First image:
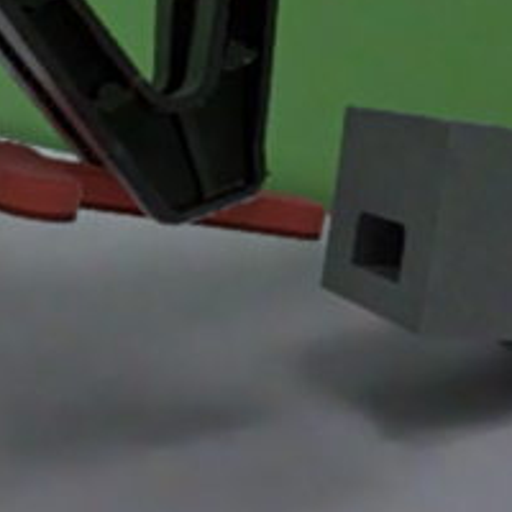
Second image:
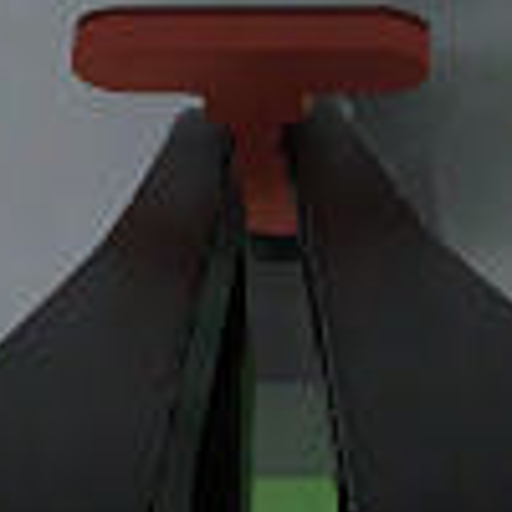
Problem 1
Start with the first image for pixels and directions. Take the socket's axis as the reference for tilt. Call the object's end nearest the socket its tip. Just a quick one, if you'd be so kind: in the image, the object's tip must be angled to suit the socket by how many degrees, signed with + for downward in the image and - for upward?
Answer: -3°

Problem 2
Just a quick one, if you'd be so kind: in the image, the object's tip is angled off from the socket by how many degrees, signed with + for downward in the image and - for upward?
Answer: +3°

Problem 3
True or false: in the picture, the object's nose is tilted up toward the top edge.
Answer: False

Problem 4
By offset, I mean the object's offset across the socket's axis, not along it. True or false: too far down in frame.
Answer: False

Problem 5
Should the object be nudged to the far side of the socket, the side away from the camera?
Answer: Yes

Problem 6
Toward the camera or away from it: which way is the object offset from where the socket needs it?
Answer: Toward

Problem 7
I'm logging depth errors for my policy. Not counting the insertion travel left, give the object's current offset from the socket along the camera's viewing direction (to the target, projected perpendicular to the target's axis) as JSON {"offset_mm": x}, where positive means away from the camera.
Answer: {"offset_mm": -2.6}

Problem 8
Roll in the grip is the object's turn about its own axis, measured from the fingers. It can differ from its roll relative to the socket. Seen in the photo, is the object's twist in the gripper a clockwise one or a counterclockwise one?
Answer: It's a clockwise twist.

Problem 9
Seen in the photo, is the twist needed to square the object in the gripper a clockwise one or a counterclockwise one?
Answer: It's a counterclockwise twist.

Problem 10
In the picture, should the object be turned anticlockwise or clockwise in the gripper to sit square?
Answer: anticlockwise
